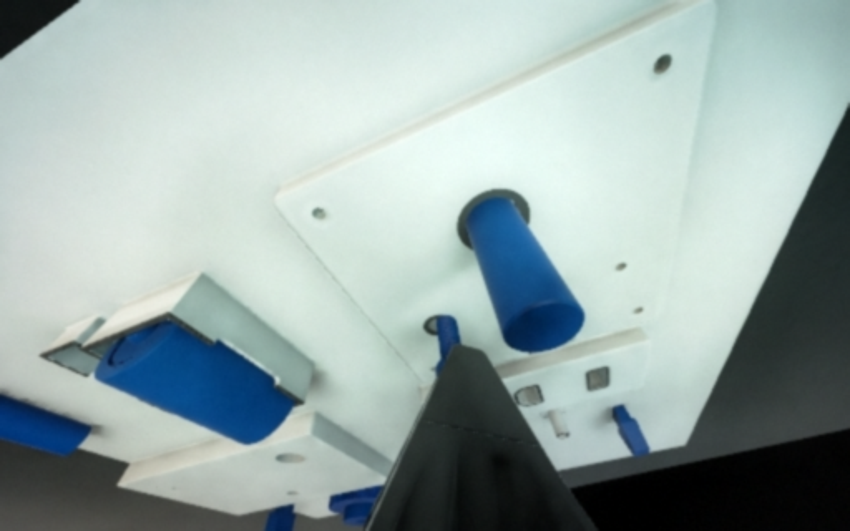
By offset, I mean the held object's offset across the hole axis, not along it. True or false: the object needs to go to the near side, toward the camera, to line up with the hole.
False
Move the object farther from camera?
Yes
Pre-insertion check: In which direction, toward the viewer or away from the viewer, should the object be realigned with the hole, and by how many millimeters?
Away from the viewer, 2.3 mm
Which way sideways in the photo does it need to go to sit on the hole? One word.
left
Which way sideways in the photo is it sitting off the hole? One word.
right
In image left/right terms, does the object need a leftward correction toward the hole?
Yes
